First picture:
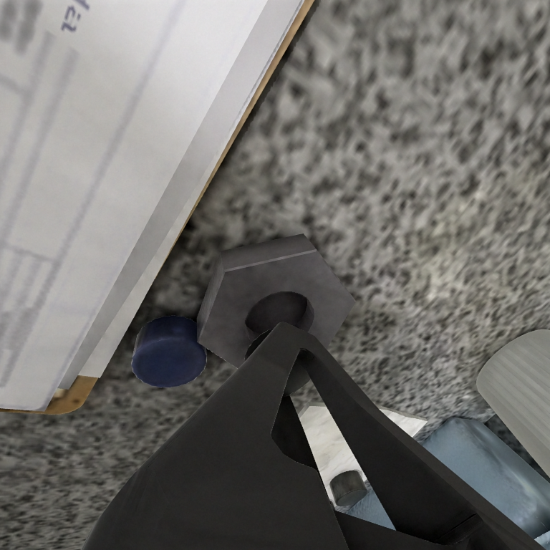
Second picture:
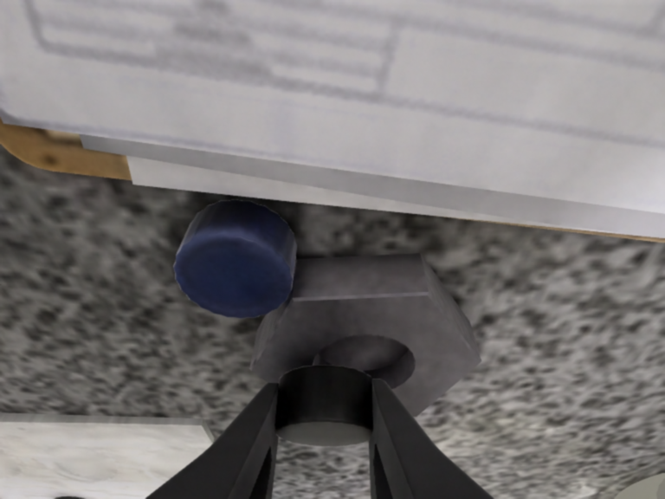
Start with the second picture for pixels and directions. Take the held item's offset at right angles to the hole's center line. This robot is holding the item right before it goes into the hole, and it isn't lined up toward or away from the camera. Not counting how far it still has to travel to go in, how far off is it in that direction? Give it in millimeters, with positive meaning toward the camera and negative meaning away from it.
-1 mm
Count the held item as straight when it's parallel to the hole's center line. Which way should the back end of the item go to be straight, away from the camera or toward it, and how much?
Toward the camera, 13 degrees.
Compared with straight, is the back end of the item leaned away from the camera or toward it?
Away from the camera
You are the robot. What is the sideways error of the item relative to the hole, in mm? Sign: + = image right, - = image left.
-10 mm
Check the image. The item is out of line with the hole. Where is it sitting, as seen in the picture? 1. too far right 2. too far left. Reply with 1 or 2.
2
